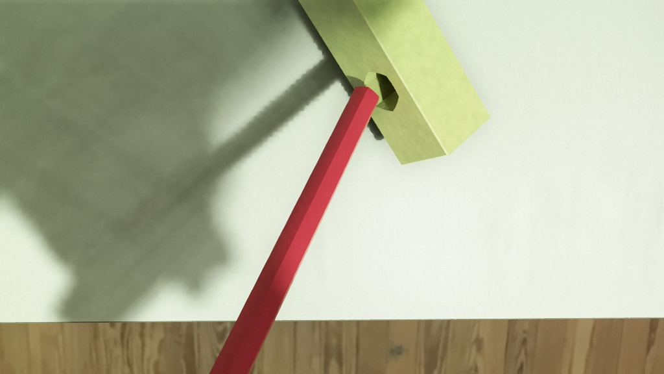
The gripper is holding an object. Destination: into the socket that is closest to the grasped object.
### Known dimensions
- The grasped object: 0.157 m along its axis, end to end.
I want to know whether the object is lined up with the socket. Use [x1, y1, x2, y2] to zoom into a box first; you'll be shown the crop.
[270, 10, 440, 180]
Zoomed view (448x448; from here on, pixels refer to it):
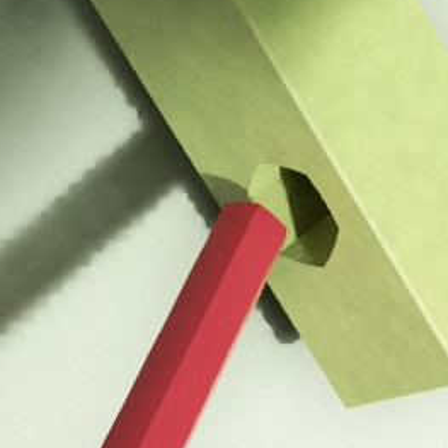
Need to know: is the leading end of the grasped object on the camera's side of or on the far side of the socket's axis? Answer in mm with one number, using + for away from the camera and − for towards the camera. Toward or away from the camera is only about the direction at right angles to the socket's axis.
2.9
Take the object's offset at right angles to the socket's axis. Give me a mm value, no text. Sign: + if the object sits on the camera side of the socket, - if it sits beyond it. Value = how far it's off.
-2.9
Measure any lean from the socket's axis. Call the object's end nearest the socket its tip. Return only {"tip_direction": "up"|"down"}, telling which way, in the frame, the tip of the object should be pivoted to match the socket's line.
{"tip_direction": "down"}
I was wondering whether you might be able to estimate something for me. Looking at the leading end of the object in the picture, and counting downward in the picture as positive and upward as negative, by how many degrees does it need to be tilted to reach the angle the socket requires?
+21°
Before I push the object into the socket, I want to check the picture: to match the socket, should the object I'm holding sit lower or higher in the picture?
lower
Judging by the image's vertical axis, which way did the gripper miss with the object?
Up
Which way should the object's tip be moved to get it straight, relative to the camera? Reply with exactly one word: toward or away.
toward
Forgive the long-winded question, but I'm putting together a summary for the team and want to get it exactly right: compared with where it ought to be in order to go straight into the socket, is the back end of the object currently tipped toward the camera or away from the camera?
Toward
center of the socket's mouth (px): [291, 215]
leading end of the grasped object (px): [252, 227]
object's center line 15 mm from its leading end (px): [203, 327]
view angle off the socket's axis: 54°
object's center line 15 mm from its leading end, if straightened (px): [159, 297]
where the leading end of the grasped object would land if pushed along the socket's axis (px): [271, 213]
